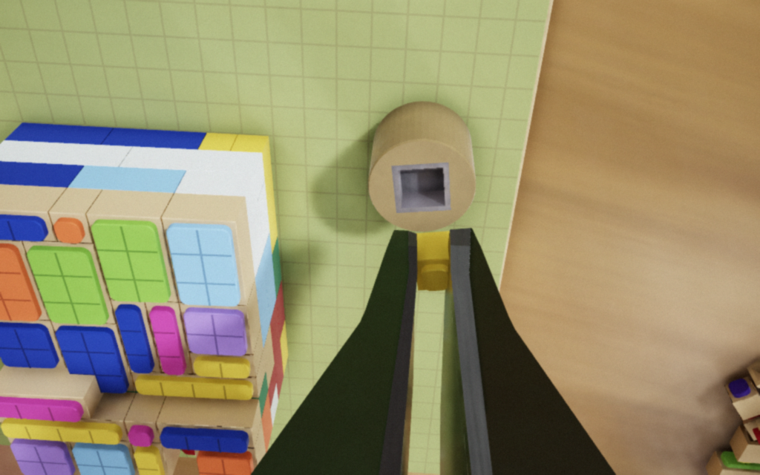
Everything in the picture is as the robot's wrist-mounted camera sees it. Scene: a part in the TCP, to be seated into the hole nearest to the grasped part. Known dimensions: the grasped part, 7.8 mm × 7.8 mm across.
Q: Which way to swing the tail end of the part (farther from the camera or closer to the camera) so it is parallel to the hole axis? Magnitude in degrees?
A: farther, 0.6°
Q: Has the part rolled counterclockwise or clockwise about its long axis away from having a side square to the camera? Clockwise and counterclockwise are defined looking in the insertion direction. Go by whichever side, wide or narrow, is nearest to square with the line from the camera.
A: counterclockwise
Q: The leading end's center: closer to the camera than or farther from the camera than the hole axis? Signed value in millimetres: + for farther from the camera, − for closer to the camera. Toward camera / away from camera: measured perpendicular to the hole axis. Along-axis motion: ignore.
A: 4
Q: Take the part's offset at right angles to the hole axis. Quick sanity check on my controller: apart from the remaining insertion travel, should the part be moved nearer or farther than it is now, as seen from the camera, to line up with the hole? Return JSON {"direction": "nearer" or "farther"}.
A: {"direction": "nearer"}
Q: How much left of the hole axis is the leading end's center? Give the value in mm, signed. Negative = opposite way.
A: -3
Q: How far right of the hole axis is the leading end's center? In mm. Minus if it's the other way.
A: 3
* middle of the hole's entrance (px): [421, 188]
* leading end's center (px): [434, 247]
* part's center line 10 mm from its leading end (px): [435, 276]
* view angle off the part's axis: 36.2°
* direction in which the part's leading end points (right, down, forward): [0.06, -0.58, 0.81]
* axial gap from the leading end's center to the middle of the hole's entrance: 18 mm
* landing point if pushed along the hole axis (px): [434, 202]
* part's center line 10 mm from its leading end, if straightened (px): [435, 276]
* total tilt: 0.6°
